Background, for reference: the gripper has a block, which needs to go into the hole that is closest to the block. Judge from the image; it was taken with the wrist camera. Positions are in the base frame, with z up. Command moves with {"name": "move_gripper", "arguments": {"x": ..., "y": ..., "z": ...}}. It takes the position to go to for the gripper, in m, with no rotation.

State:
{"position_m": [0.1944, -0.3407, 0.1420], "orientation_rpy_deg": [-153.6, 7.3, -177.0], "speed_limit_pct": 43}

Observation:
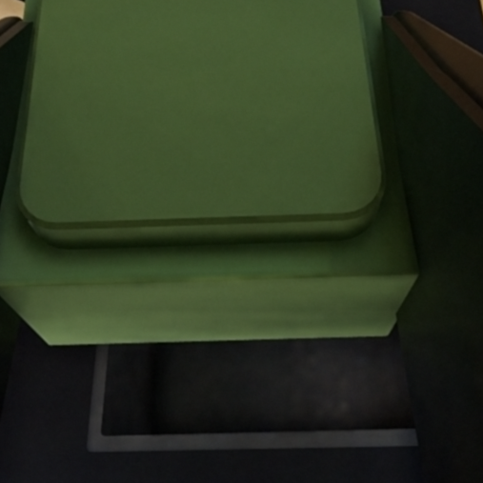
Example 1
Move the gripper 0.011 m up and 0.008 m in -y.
{"name": "move_gripper", "arguments": {"x": 0.1944, "y": -0.3487, "z": 0.1530}}
